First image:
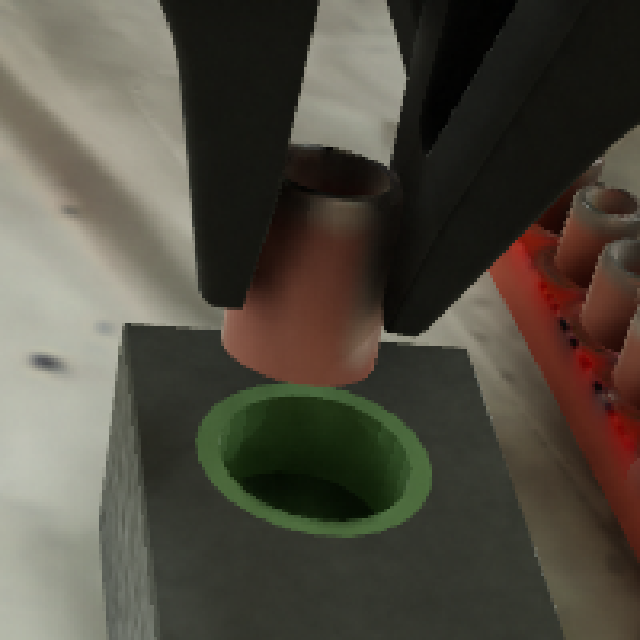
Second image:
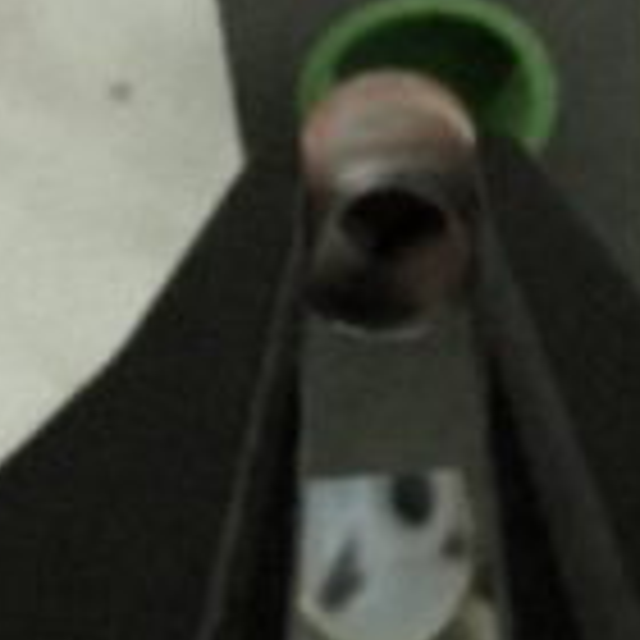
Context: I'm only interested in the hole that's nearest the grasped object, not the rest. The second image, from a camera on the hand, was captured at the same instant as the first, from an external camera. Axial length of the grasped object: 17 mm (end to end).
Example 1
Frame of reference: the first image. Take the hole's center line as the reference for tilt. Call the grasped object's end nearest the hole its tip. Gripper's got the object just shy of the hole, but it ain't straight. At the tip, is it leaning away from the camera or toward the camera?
Toward
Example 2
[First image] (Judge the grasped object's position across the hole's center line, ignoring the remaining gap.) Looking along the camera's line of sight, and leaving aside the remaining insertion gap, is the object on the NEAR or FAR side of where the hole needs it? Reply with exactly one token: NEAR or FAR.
FAR
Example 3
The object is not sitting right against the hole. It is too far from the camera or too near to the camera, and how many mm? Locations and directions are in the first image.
Too far from the camera, by 1.5 mm.
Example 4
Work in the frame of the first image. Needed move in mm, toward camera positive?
1.5 mm
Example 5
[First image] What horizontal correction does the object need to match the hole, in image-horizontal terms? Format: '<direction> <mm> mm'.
right 3.8 mm
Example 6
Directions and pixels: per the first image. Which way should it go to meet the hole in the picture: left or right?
Right
